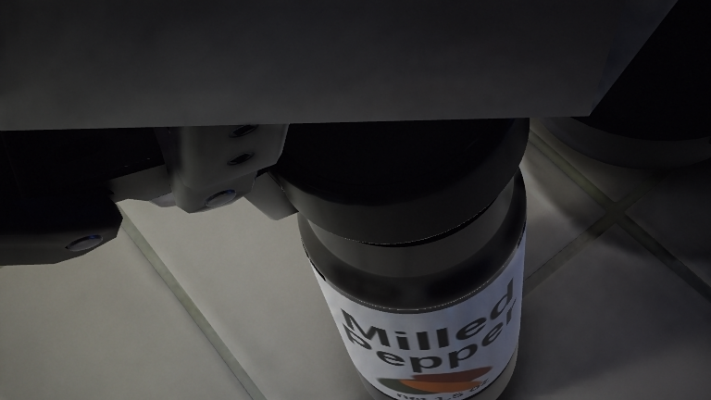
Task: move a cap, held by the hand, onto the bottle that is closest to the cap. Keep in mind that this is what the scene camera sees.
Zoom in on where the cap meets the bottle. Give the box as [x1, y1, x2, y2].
[220, 0, 590, 370]
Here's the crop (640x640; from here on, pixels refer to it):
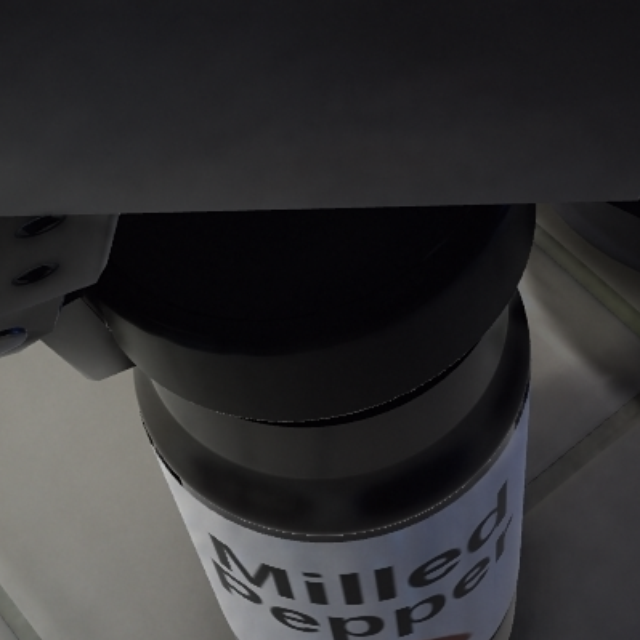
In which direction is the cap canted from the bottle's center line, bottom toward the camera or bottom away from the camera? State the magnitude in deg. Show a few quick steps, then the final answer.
Bottom at [308, 224]
10 mm back along its center line: [288, 164]
If it were straight, that would be at [298, 166]
The difference has a component of 4.3 px away from the camera
At about 8.77 px/mm, that's 4.3 / 8.77 = 0.5 mm
Its top leans asin(0.5 / 10) = 3° that way, so its bottom points toward the camera
So: toward, 3°
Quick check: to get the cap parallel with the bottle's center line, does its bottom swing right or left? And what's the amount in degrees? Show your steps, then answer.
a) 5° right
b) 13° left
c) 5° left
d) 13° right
Bottom at [308, 224]
10 mm back along its center line: [288, 164]
If it were straight, that would be at [298, 166]
The difference has a component of 8.8 px left
At about 10.73 px/mm, that's 8.8 / 10.73 = 0.8 mm
Its top leans asin(0.8 / 10) = 5° that way, so its bottom points right
So: c
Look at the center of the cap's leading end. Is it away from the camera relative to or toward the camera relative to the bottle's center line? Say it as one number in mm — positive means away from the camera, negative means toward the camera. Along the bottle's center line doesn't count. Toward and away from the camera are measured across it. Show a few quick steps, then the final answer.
Bottom at [308, 224], bottle at [311, 251]
Gap along the axis ≈ 4.3 mm
Pushed straight on, it lands at [312, 246]
Its miss has a component of 4.2 px away from the camera
Scale that way ≈ 8.37 px/mm
Offset = 4.2 / 8.37 = 0.5 mm
So: +0.5
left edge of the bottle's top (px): [118, 285]
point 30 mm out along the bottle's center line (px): [279, 65]
